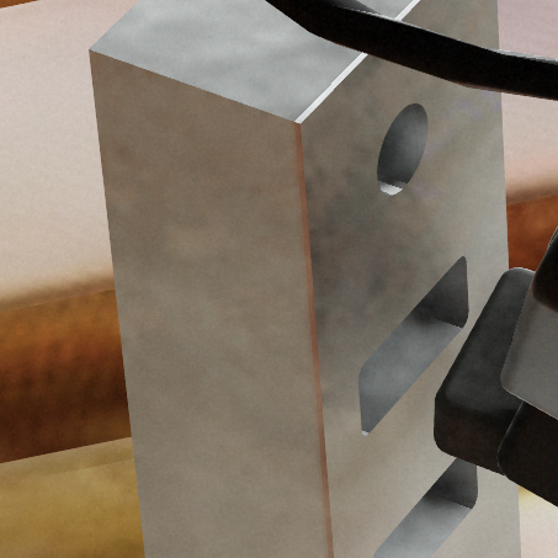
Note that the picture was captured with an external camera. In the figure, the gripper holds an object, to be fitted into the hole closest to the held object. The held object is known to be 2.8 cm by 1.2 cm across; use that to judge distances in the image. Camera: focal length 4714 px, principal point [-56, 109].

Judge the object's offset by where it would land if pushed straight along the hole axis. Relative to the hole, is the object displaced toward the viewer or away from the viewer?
Away from the viewer
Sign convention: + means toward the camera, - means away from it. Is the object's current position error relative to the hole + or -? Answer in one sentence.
The error is -.
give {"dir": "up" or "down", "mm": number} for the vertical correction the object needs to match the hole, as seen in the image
{"dir": "down", "mm": 1.5}
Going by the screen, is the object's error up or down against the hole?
The error is up on the screen.
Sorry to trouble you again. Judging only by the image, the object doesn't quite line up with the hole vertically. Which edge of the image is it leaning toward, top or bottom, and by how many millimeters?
Top, 1.5 mm
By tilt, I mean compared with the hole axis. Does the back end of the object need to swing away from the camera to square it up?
No
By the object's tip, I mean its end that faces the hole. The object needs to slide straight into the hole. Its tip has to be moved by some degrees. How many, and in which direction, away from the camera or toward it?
11.3 degrees, away from the camera.
